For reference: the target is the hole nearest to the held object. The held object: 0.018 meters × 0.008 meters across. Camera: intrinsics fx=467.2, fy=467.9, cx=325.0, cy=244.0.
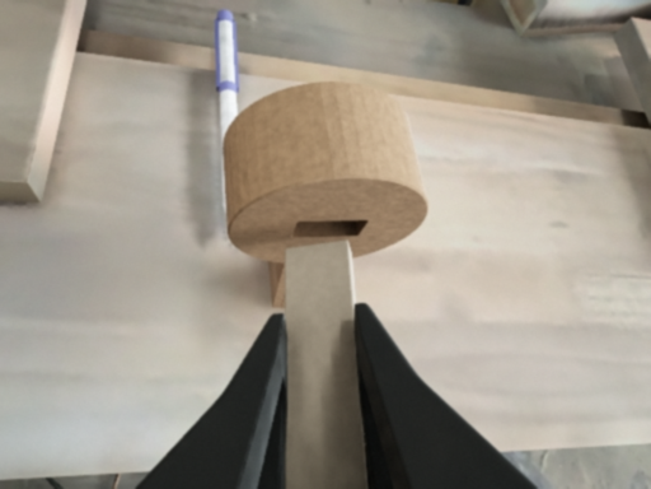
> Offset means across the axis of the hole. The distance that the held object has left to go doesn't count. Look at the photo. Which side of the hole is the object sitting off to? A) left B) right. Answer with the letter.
A
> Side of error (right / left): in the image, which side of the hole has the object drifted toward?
Left
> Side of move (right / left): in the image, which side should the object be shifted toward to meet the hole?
Right
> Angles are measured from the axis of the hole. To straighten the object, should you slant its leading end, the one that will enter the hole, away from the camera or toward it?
toward
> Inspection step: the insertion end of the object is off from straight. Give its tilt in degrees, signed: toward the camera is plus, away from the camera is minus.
-10°
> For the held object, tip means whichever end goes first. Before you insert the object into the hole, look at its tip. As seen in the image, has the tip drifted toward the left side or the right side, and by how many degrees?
The right side, 4 degrees
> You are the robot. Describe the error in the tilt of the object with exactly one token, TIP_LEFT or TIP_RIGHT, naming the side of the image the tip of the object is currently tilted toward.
TIP_RIGHT
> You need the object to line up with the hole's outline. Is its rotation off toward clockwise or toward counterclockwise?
It's off toward counterclockwise.
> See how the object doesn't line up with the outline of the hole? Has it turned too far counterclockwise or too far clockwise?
counterclockwise
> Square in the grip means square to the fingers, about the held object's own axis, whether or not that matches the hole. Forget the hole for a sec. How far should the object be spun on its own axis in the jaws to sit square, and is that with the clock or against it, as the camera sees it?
10 degrees with the clock
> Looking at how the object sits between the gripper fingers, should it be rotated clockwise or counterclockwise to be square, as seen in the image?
Clockwise
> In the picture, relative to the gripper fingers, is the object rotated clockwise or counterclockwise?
It's rotated counterclockwise.
